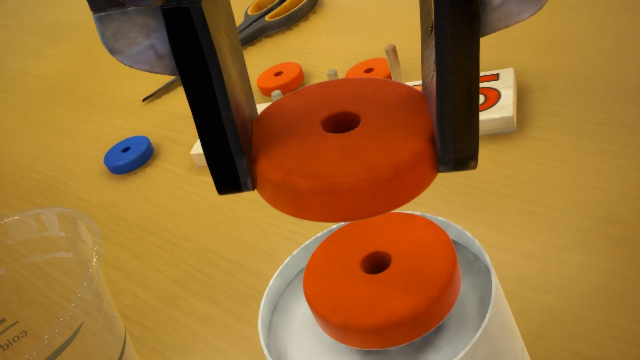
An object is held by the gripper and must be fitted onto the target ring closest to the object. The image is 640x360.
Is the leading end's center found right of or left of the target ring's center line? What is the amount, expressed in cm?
0.14 cm right

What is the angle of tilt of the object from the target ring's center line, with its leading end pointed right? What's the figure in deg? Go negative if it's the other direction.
-9

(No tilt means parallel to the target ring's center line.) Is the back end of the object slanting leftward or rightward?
It slants rightward.

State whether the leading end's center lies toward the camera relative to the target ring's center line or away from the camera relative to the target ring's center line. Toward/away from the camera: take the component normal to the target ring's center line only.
Toward

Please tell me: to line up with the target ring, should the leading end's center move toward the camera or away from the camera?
Away
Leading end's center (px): (347, 164)
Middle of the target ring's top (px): (375, 261)
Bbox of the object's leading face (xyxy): [253, 114, 443, 227]
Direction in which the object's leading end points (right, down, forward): [0.15, 0.80, 0.59]
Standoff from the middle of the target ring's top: 3.44 cm
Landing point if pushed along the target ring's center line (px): (389, 282)
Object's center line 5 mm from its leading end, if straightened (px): (339, 144)
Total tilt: 9 degrees
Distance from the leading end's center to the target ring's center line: 0.81 cm
